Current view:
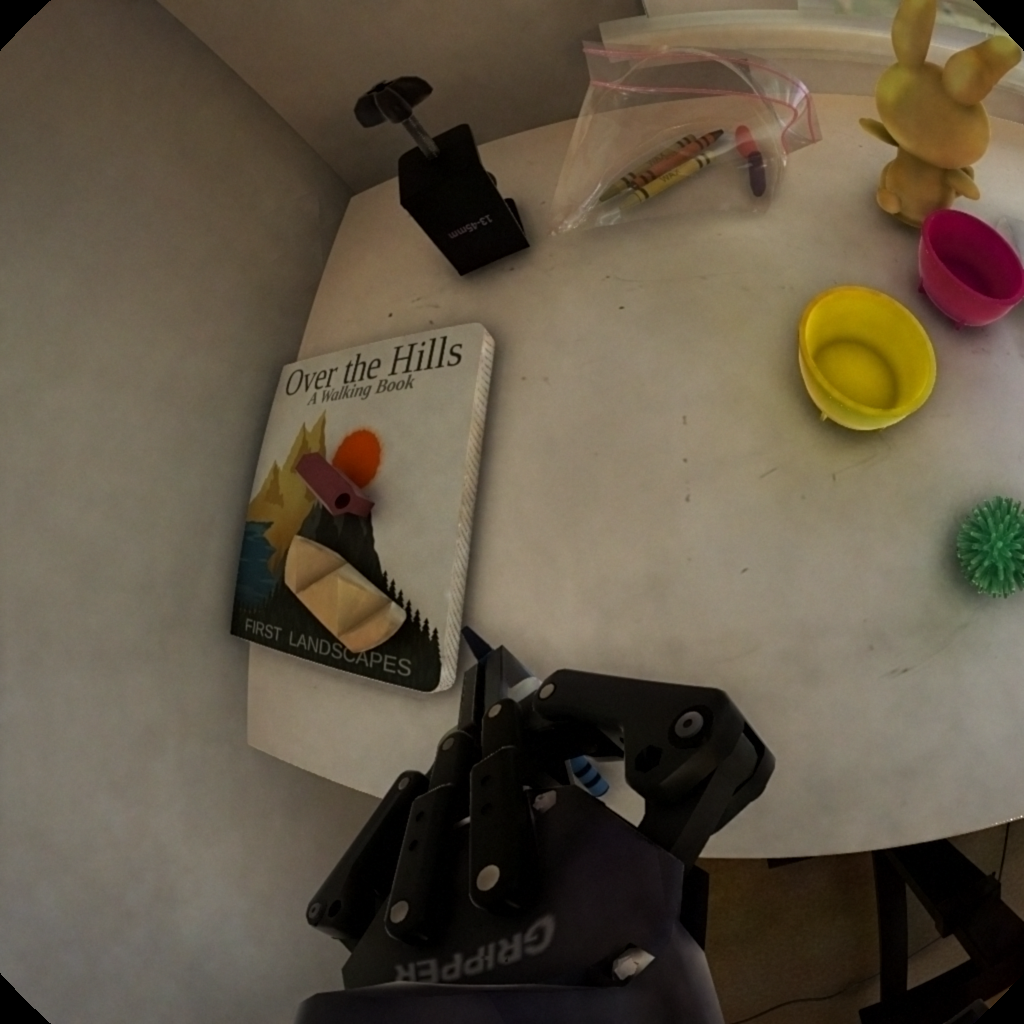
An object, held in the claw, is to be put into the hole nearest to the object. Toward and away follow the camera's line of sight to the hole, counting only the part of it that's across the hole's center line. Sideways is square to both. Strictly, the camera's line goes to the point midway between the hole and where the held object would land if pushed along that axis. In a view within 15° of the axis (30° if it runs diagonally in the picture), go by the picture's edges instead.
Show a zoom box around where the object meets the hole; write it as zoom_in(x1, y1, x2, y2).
zoom_in(300, 470, 520, 690)
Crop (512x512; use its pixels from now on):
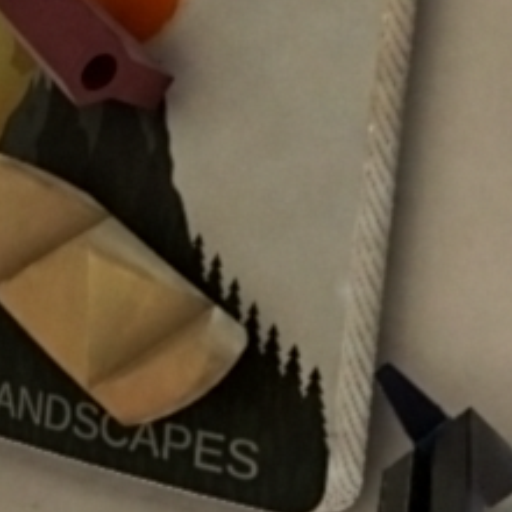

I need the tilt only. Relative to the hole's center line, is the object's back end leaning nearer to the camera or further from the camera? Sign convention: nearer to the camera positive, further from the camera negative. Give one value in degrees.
-22

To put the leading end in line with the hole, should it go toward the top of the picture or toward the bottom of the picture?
up

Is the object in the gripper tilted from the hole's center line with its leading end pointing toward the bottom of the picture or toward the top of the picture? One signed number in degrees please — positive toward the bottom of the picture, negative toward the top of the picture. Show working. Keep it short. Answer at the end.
Leading end at [380, 366]
10 mm back along its center line: [419, 415]
If it were straight, that would be at [423, 406]
The difference has a component of 9.6 px toward the bottom of the picture
At about 6.29 px/mm, that's 9.6 / 6.29 = 1.5 mm
Its back end leans asin(1.5 / 10) = 9° that way, so its leading end points toward the top of the picture
Answer: -9

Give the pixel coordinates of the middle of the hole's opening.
[99, 72]

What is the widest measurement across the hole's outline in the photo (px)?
43

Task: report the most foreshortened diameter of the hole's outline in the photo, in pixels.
29

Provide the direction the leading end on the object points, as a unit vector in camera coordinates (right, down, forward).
[-0.62, -0.77, 0.12]

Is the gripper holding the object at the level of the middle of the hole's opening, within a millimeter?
no

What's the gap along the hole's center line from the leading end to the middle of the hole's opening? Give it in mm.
86.6 mm

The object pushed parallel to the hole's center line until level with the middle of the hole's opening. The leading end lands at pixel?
[91, 79]
